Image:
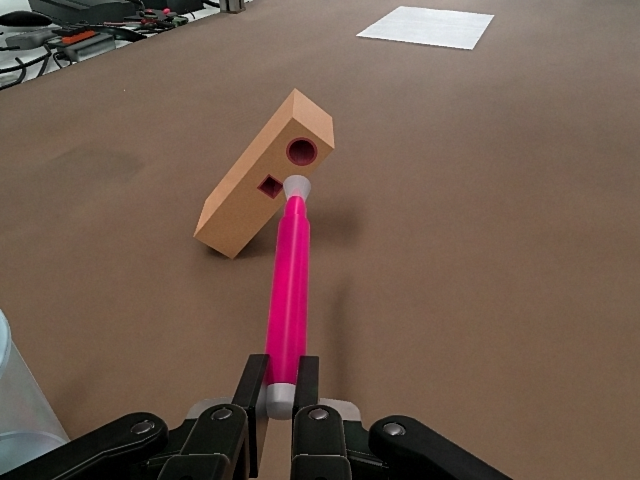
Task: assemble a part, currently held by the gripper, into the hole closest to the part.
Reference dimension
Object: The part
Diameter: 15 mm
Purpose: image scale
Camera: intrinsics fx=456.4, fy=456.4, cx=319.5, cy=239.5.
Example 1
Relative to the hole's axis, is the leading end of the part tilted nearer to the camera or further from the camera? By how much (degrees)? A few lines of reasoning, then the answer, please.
Leading end at [297, 184]
50 mm back along its center line: [292, 247]
If it were straight, that would be at [294, 241]
The difference has a component of 5.9 px further from the camera
At about 1.73 px/mm, that's 5.9 / 1.73 = 3.4 mm
Its tail end leans asin(3.4 / 50) = 4° that way, so its leading end points nearer to the camera
So: 4° nearer
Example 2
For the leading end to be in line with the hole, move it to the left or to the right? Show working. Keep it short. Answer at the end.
Leading end at [297, 184], hole at [301, 151]
Gap along the axis ≈ 43.5 mm
Pushed straight in, it lands at [299, 148]
Its miss has a component of 2.8 px to the left
Scale that way ≈ 1.62 px/mm
Offset = 2.8 / 1.62 = 1.7 mm
So: right
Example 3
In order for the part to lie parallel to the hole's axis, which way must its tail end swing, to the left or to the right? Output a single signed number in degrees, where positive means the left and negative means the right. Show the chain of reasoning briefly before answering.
Leading end at [297, 184]
50 mm back along its center line: [292, 247]
If it were straight, that would be at [294, 241]
The difference has a component of 0.9 px to the left
At about 2.2 px/mm, that's 0.9 / 2.2 = 0.4 mm
Its tail end leans asin(0.4 / 50) = 0° that way
So: 0
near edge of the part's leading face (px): [297, 173]
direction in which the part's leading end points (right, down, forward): [0.00, -0.66, 0.75]
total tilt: 4°
